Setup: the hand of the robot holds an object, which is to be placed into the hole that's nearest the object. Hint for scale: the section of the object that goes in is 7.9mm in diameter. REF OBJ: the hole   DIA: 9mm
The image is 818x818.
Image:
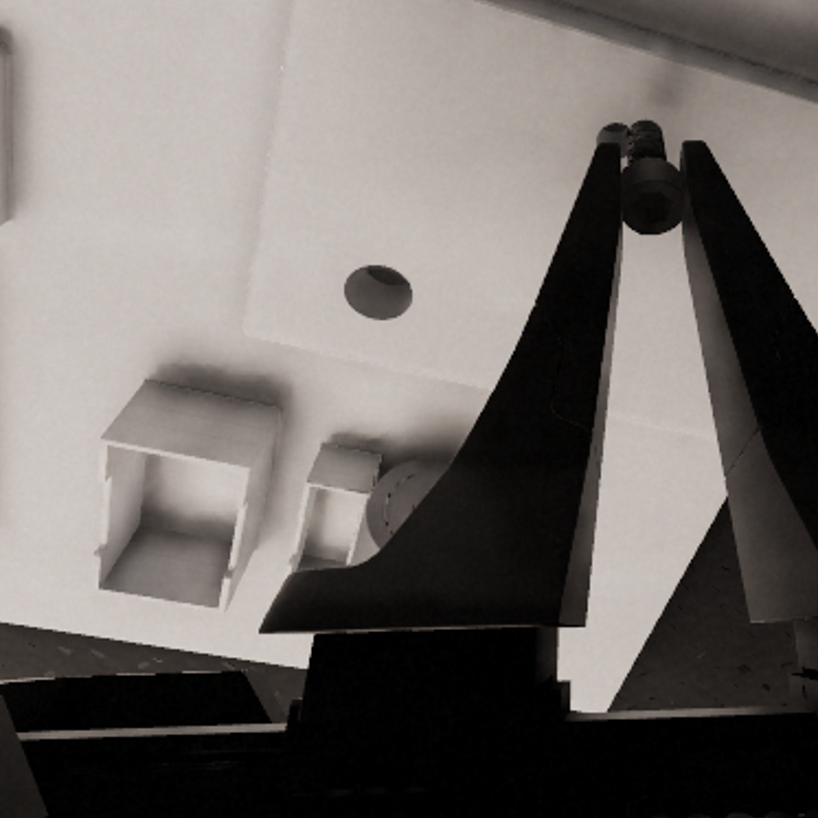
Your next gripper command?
Shift the object 6.3 mm left and 4.7 mm to the far side. Then push it straight in.
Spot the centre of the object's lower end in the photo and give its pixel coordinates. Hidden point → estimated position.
(644, 134)
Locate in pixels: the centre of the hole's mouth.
(616, 141)
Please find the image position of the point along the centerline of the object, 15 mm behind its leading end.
(648, 170)
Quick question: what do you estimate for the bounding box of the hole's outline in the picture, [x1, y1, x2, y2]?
[596, 123, 635, 158]
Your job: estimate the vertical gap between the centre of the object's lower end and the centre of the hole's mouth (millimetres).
7.4 mm
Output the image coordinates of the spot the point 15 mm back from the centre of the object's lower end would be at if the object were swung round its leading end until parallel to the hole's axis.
(648, 168)
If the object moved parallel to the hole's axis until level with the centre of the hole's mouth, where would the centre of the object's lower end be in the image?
(642, 120)
